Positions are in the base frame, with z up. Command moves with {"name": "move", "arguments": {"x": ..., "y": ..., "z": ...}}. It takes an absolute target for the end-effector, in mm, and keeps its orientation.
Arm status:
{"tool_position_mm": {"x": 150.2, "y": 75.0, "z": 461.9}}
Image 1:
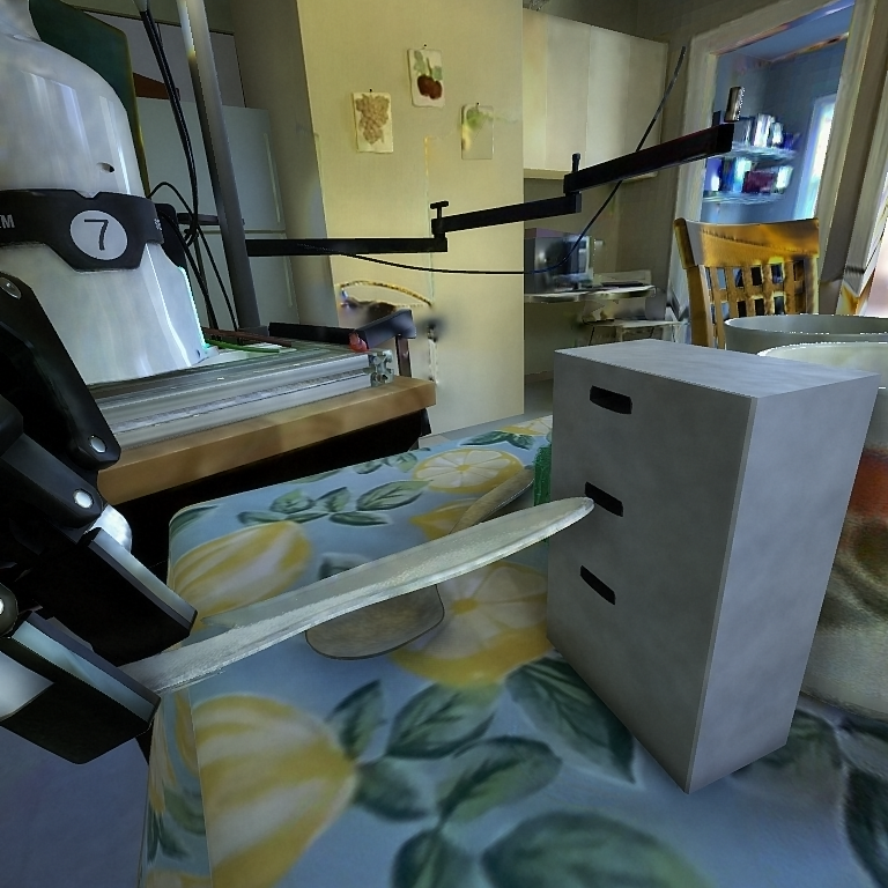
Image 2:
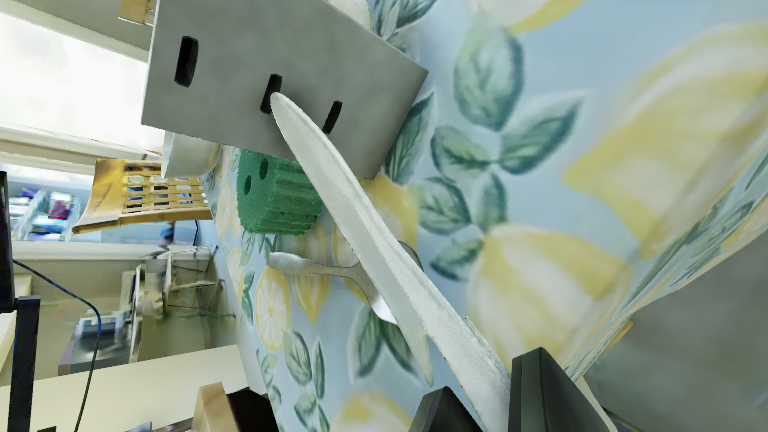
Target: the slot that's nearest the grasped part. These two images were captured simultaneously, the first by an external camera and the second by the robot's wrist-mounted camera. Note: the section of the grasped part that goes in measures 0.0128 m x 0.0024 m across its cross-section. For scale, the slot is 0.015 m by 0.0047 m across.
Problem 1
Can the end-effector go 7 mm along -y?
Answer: {"name": "move", "arguments": {"x": 150.2, "y": 68.0, "z": 461.9}}
